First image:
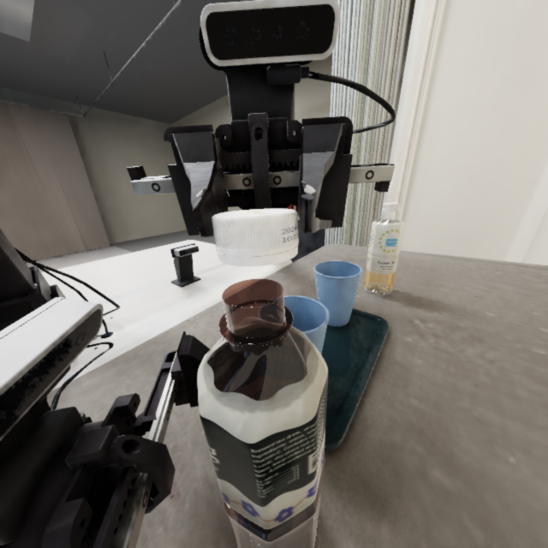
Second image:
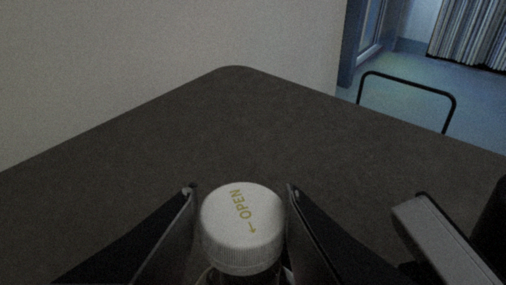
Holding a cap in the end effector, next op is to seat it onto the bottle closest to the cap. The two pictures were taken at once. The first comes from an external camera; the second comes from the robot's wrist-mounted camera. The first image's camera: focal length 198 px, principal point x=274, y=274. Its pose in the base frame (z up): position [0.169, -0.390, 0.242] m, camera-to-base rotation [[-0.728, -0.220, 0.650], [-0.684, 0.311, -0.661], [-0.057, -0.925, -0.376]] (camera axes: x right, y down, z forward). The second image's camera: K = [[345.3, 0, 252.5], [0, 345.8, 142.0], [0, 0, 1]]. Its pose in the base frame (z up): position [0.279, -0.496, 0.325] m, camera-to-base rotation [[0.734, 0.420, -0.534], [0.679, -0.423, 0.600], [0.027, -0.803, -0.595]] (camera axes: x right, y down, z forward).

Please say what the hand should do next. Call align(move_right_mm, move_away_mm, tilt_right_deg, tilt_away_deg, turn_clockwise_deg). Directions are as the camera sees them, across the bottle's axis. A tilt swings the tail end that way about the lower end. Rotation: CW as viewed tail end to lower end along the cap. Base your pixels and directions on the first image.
align(-3.5, -1.8, 0, 0, 0)
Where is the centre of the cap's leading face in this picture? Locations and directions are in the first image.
x=258, y=253
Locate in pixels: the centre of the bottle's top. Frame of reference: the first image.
x=253, y=290
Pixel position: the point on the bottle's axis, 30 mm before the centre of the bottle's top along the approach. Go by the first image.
x=244, y=212
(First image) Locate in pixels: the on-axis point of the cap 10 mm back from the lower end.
x=256, y=226
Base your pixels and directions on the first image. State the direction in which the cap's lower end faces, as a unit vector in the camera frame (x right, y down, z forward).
[0.05, 0.93, 0.37]
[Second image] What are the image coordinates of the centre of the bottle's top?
x=250, y=258
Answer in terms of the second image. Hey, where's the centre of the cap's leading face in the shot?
x=242, y=239
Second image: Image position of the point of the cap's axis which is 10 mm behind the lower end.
x=242, y=220
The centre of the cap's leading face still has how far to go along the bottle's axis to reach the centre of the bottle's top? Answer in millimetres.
14.6 mm
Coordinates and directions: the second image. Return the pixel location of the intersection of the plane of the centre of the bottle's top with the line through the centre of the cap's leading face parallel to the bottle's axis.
x=242, y=263
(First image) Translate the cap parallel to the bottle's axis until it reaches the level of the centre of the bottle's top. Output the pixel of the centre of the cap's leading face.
x=261, y=287
